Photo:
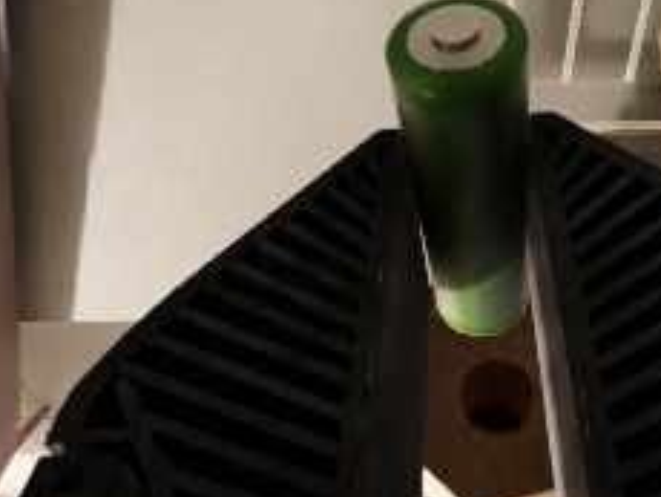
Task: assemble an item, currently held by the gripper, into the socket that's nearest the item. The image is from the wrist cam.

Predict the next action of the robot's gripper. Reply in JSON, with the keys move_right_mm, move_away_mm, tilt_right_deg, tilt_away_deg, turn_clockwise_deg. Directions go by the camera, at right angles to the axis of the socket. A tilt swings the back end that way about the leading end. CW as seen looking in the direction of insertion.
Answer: {"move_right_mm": 3.9, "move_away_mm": -4.4, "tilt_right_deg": 4, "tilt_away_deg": -5, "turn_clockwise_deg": 0}
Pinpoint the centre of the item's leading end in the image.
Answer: (482, 299)
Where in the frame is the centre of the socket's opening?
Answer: (497, 395)
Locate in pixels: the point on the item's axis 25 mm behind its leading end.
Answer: (471, 197)
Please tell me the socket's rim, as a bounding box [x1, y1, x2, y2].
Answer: [459, 359, 535, 432]
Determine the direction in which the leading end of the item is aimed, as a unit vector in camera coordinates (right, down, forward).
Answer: [0.12, 0.51, 0.85]
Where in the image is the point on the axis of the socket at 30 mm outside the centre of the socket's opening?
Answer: (504, 336)
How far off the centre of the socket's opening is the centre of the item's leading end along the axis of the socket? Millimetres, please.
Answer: 33.7 mm
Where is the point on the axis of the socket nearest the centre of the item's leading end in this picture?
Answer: (505, 327)
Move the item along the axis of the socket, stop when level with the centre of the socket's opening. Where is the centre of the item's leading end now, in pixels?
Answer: (479, 372)
